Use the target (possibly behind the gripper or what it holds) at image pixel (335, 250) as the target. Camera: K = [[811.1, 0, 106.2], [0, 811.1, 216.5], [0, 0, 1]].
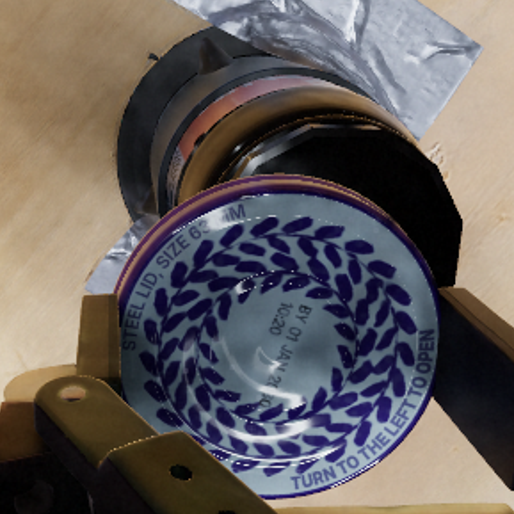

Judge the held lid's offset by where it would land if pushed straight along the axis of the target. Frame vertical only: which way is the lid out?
Toward the bottom
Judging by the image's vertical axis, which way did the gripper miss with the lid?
Down
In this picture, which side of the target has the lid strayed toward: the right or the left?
It has strayed toward the left.
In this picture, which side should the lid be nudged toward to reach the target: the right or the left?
It should be nudged toward the right.
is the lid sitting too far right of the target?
no
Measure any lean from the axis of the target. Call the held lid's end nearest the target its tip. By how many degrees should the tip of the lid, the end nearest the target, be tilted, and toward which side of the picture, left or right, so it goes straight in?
2.1° to the right
